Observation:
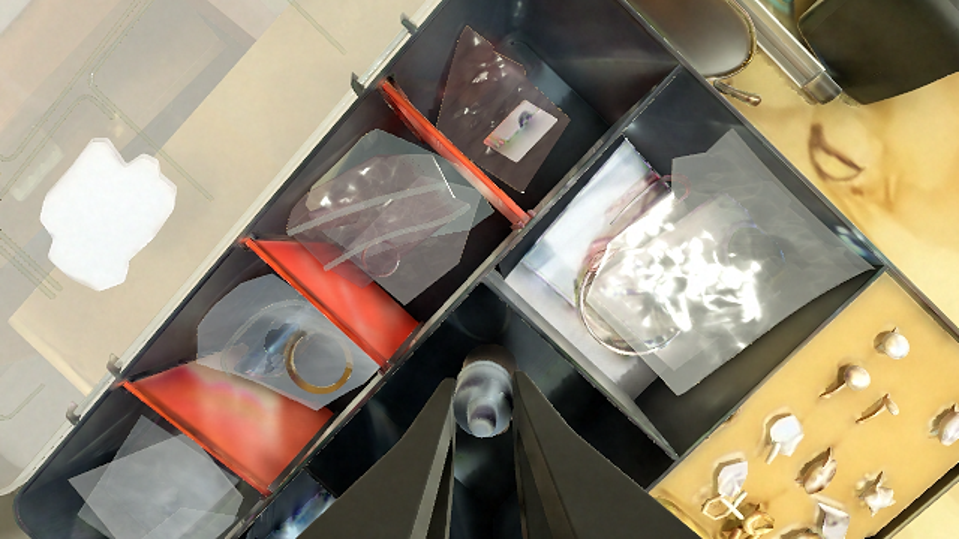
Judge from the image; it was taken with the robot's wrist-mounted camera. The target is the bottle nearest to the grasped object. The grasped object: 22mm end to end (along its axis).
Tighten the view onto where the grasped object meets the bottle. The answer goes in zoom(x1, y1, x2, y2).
zoom(410, 310, 570, 470)
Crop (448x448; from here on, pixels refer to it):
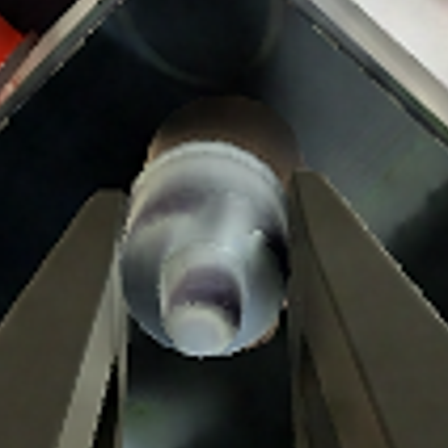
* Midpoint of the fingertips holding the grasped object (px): (206, 232)
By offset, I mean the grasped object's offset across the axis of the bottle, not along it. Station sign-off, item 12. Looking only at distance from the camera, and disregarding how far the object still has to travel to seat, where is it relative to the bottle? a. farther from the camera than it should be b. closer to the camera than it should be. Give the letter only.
b
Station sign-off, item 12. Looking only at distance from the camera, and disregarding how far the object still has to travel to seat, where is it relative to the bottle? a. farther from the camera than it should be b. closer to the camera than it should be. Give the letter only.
b
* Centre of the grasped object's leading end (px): (209, 220)
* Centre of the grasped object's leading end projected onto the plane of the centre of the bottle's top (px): (210, 210)
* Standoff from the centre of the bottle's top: 3 mm
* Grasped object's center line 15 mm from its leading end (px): (205, 287)
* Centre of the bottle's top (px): (225, 297)
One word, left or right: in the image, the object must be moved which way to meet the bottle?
right
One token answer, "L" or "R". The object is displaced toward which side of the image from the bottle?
L
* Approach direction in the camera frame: [0.04, -0.09, 0.99]
